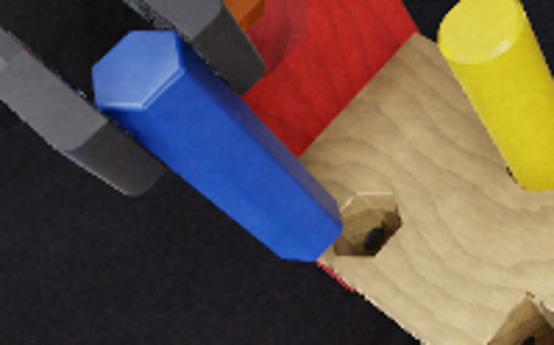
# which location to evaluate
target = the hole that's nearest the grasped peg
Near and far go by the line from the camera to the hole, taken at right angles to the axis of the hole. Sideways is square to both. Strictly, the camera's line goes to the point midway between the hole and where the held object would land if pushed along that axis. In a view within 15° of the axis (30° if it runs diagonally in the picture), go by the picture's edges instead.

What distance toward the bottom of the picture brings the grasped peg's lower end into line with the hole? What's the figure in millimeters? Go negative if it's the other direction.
-8.6

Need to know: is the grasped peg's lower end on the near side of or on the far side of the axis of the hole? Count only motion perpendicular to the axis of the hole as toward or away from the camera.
Far side

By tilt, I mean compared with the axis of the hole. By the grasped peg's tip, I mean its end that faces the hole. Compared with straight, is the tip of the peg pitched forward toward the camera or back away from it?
The tip is pitched back away from the camera.

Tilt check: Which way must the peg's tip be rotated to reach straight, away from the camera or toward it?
The tip must be rotated 4° toward the camera.

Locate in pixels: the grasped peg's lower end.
(309, 229)

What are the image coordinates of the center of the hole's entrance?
(364, 224)

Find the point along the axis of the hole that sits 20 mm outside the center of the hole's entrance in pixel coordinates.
(315, 176)

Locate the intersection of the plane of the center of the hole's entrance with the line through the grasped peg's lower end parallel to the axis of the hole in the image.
(326, 244)

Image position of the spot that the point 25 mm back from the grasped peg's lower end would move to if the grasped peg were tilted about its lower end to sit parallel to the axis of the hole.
(235, 165)
